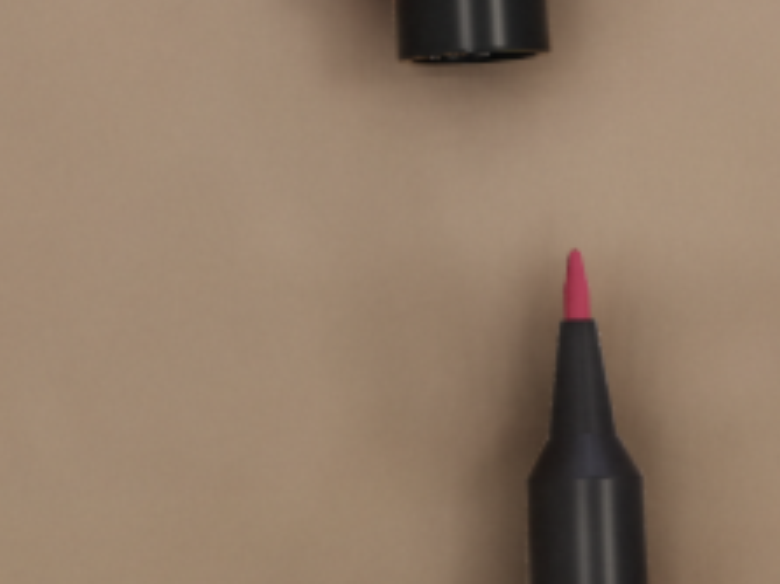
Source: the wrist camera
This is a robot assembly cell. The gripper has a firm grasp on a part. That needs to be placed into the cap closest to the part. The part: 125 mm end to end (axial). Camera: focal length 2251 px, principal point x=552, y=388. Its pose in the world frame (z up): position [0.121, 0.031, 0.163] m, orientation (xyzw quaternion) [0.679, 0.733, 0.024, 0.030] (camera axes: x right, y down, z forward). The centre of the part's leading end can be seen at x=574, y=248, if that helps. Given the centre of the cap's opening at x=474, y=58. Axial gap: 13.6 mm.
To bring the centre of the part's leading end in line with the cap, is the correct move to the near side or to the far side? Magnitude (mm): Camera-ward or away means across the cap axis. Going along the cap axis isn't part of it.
Can't tell exactly from this view: somewhere between 5.0 mm to the near side and 9.0 mm to the far side. I'd look again from closer, or from another side.

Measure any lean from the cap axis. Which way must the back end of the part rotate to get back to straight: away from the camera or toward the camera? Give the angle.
Away from the camera, 6°

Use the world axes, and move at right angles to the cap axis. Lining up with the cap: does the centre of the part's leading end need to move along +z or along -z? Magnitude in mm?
Unclear from this view: somewhere between 8.0 mm -z and 5.0 mm +z. I'd look again from closer, or from another side.

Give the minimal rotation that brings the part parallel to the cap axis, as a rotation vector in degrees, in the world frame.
[-1, 6, 1]

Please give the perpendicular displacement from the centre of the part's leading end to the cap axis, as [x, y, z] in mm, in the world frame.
[0.8, -6.1, 2.8]

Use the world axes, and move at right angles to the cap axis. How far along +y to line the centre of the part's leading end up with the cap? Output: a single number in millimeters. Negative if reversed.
-6.1
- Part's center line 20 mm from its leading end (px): x=586, y=530
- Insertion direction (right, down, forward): [-0.06, -1.00, -0.07]
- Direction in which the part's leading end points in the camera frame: [-0.04, -1.00, 0.03]
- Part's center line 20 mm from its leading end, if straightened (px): x=591, y=527
